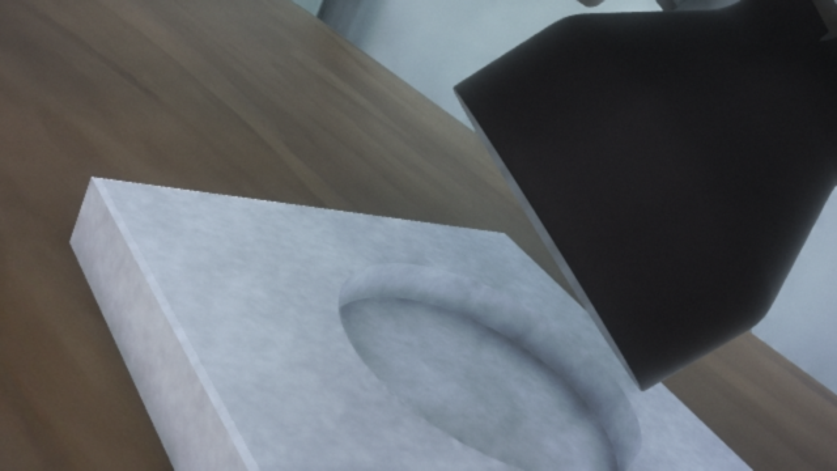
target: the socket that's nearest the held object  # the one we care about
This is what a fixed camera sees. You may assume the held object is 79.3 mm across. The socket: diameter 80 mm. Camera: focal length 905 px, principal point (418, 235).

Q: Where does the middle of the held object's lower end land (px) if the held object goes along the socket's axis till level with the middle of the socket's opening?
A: (479, 354)
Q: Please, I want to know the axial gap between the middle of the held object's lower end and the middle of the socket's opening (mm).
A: 33.4 mm
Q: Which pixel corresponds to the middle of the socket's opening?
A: (492, 358)
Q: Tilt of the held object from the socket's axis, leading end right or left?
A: left
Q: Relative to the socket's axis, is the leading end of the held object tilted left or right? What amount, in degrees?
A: left, 29°
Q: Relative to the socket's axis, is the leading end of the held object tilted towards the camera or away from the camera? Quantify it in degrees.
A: towards, 20°
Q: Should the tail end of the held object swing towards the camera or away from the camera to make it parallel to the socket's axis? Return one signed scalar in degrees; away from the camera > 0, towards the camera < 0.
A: -20
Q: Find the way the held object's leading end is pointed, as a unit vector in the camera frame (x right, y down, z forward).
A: [-0.85, 0.52, 0.09]
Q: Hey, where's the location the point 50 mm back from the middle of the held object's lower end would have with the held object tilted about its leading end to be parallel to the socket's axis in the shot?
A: (659, 36)
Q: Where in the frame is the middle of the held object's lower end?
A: (544, 238)
